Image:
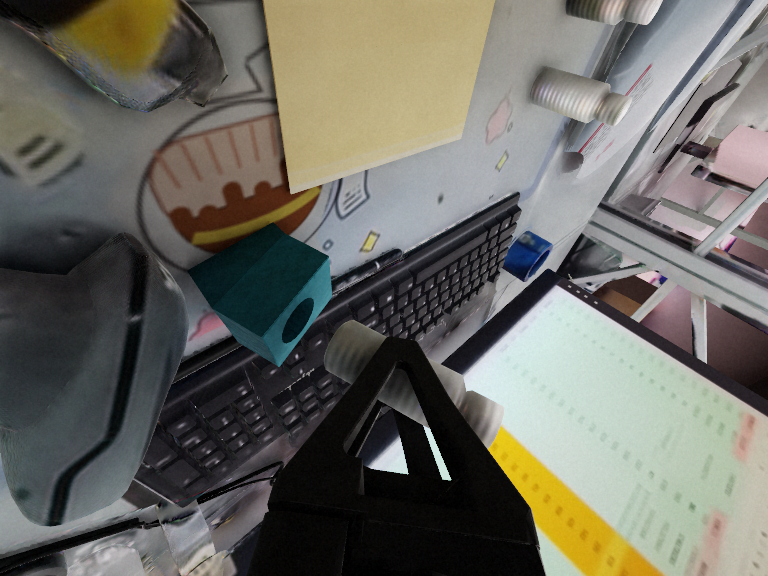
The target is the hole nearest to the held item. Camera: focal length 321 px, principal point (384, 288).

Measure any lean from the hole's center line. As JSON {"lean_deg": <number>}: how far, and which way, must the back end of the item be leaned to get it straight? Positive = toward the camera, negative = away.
{"lean_deg": -5}

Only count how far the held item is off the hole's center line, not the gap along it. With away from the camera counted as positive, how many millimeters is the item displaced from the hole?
-12 mm

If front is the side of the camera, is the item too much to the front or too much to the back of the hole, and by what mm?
Too much to the front, 12 mm.
